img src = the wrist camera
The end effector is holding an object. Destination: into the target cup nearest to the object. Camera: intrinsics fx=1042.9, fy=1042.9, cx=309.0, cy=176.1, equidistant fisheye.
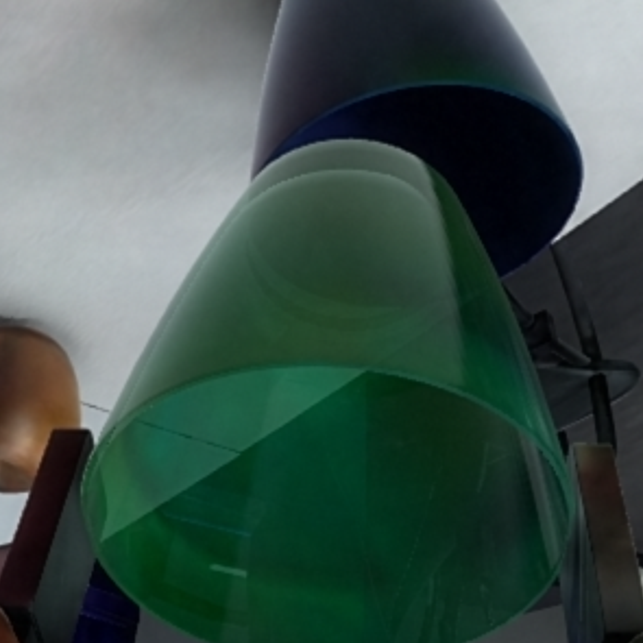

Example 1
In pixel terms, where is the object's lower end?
[350, 238]

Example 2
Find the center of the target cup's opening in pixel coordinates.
[418, 205]

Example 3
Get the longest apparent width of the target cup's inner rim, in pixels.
327 px

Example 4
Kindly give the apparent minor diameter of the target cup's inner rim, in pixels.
210 px

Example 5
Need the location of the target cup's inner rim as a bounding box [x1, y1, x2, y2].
[256, 85, 577, 301]

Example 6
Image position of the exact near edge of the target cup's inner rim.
[404, 87]

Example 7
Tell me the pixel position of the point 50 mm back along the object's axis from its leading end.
[343, 401]

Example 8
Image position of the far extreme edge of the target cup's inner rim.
[429, 298]

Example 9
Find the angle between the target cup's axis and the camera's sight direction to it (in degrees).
51°

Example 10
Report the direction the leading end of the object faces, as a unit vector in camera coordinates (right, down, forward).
[0.06, -0.54, 0.84]

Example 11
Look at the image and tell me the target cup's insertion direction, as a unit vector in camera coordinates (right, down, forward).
[-0.08, -0.74, 0.67]

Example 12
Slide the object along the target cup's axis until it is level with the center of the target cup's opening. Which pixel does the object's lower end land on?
[344, 196]

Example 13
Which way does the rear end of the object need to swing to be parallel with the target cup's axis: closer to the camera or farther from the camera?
Farther

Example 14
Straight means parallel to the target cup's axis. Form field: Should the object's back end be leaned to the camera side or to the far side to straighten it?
The back end should be leaned 17° to the far side.

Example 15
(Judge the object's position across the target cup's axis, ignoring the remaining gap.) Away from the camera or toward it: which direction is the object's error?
Toward the camera.

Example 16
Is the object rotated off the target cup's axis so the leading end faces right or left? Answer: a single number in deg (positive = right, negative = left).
5

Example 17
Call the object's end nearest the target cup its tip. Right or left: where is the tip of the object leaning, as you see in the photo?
right
